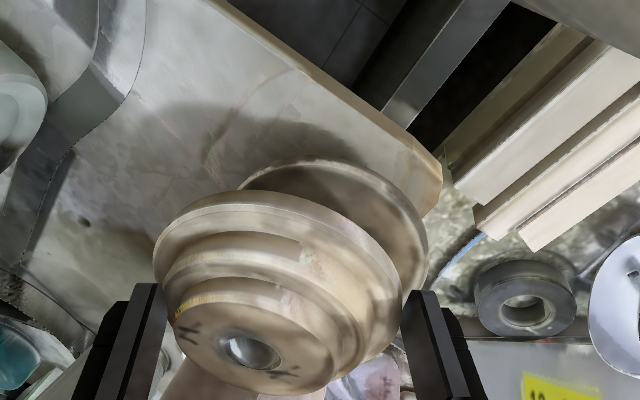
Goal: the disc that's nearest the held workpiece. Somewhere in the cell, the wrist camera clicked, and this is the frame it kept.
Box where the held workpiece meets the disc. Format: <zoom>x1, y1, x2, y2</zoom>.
<zoom>150, 0, 540, 390</zoom>
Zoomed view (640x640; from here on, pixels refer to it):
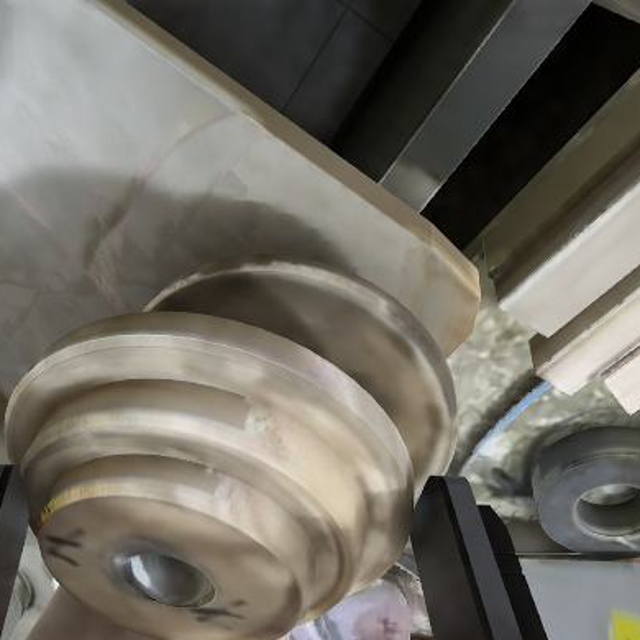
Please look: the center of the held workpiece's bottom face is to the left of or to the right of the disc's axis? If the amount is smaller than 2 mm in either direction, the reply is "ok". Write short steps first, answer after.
Leading end at (213, 465), disc at (278, 422)
Gap along the axis ≈ 22.3 mm
Pushed straight on, it lands at (238, 409)
Its miss has a component of 42.0 px left
Scale that way ≈ 3.65 px/mm
Offset = 42.0 / 3.65 = 11.5 mm
Final answer: left
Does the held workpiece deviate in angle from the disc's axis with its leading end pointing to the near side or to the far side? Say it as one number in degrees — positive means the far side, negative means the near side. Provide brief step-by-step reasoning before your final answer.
If it were straight, the held workpiece would be seen about 48° from end-on
It's seen about 53° from end-on
Its tail end leans 53 - 48 = 5° to the far side, so its leading end points to the near side
Final answer: -5
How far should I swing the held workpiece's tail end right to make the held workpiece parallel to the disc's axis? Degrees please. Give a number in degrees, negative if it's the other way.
-3
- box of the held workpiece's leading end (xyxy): [28, 307, 412, 576]
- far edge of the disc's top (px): (235, 526)
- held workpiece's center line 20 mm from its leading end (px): (189, 536)
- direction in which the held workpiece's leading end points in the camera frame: [0.19, -0.61, 0.77]
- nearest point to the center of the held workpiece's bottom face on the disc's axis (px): (258, 480)
